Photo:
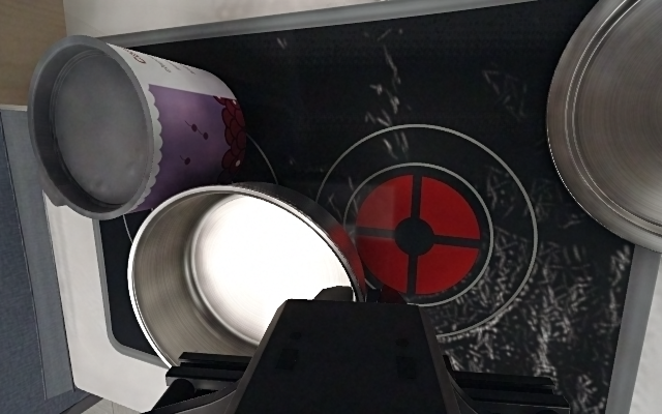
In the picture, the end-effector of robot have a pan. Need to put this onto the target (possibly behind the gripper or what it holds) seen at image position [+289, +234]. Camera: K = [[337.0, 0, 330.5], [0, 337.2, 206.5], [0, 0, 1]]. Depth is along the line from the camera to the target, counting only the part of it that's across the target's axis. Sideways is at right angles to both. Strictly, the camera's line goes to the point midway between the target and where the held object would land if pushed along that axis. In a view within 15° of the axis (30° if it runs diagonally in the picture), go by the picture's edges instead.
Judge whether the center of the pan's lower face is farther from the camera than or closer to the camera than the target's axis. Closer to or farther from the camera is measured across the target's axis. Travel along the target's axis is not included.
farther

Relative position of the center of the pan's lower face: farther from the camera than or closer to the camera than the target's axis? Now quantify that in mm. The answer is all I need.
12.7 mm farther

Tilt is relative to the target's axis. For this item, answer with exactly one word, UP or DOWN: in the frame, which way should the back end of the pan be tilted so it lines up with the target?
UP

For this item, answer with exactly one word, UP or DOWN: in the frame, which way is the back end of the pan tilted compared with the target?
DOWN

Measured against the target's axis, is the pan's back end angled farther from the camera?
no
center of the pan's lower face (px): (269, 275)
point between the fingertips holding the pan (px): (360, 307)
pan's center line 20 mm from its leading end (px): (249, 298)
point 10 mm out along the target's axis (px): (278, 239)
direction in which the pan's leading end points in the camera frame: [0.23, -0.29, 0.93]
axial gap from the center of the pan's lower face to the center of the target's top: 12.5 mm
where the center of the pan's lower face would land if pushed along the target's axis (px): (282, 266)
